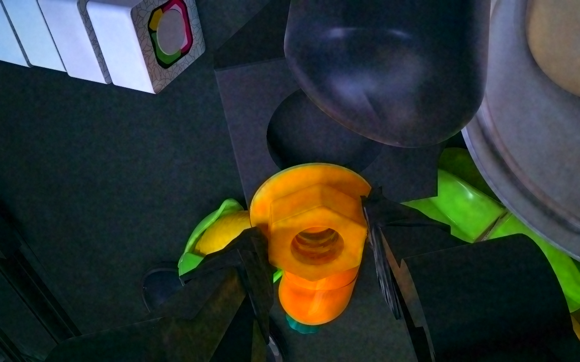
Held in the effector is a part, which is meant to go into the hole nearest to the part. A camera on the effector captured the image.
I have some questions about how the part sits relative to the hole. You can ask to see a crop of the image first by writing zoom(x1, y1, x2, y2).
zoom(80, 52, 390, 362)
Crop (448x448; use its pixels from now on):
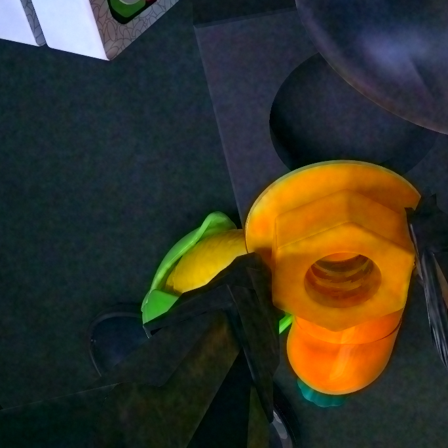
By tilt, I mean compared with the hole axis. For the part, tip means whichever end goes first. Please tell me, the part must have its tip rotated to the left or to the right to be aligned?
To the left.
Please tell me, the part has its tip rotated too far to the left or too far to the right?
Too far to the right.
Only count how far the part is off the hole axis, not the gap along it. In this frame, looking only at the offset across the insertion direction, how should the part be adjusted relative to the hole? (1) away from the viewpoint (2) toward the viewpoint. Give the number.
2
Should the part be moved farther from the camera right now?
No
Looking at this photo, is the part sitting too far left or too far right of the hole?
It's sitting too far left.
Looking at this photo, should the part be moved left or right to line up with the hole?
It should be moved right.
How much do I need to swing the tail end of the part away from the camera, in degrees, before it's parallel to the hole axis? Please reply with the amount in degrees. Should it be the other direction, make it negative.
-1
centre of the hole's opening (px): [357, 120]
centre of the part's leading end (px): [337, 233]
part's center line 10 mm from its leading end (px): [341, 271]
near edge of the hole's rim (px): [339, 44]
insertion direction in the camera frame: [-0.11, -0.60, 0.80]
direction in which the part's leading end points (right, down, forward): [-0.05, -0.63, 0.78]
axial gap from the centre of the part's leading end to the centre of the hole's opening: 27.3 mm
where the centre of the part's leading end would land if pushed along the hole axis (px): [319, 150]
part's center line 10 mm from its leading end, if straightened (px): [345, 269]
